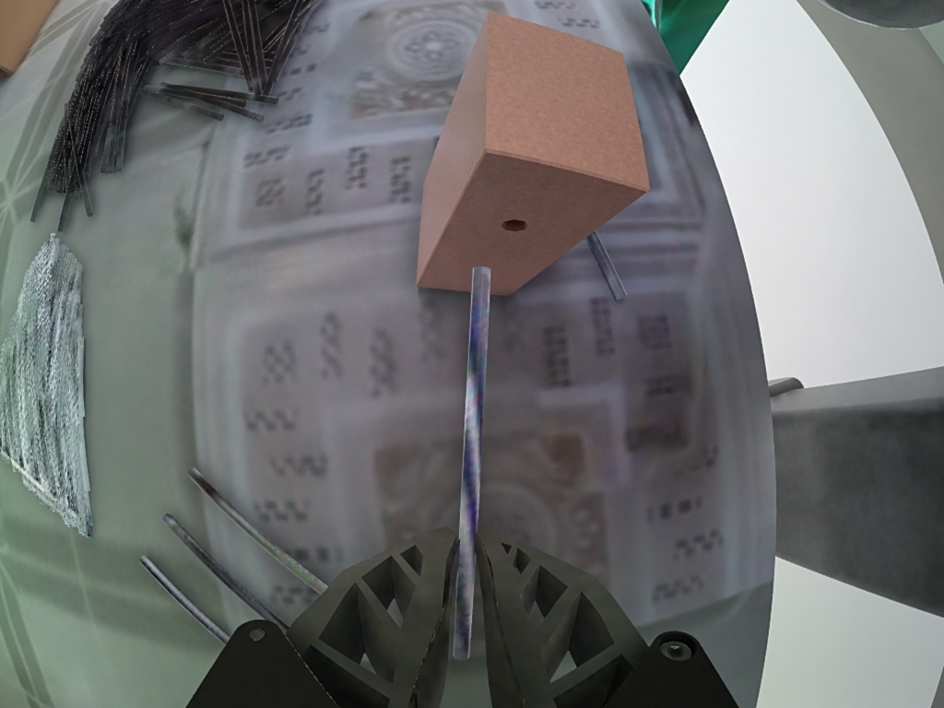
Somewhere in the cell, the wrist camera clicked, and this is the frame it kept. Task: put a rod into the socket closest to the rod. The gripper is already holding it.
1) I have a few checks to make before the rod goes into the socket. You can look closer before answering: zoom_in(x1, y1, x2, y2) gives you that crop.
zoom_in(390, 170, 620, 400)
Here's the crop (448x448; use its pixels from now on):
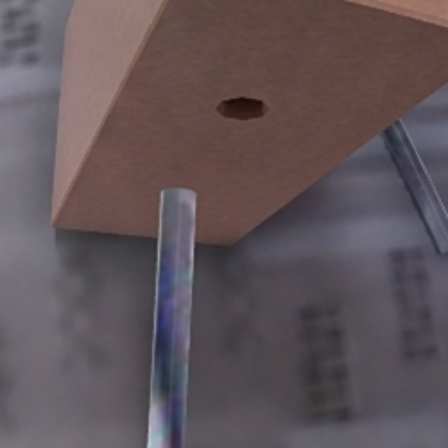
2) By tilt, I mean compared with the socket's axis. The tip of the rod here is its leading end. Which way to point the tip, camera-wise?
Away from the camera.
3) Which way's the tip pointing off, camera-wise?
Toward the camera.
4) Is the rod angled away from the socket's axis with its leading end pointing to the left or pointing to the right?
Right
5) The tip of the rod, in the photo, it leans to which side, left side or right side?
right
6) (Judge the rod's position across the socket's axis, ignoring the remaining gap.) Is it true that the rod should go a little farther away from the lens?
No
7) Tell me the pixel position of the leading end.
(178, 192)
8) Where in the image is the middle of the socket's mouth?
(242, 109)
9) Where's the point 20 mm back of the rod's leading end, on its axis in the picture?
(171, 338)
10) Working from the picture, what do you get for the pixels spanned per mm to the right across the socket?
7.5
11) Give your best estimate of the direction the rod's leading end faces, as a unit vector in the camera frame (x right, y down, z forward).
[0.05, -1.00, 0.06]
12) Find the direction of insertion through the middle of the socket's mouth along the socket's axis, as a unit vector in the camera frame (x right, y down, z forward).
[0.03, -0.99, 0.15]
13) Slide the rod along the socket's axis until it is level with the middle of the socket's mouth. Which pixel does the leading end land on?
(180, 125)
